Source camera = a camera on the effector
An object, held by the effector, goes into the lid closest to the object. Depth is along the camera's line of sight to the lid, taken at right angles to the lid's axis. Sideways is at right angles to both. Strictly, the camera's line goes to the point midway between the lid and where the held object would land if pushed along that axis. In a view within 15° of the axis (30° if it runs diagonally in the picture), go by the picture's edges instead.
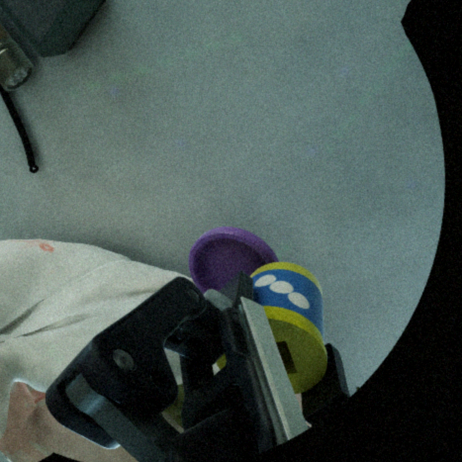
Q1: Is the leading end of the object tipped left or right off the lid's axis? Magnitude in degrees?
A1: left, 8°
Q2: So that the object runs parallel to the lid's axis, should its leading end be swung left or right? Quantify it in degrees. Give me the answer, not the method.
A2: right, 8°
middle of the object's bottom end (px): (284, 292)
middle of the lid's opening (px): (232, 275)
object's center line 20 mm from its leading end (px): (279, 317)
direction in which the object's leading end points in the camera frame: [0.09, -0.41, 0.91]
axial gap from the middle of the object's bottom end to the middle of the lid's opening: 5 mm
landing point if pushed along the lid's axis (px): (286, 286)
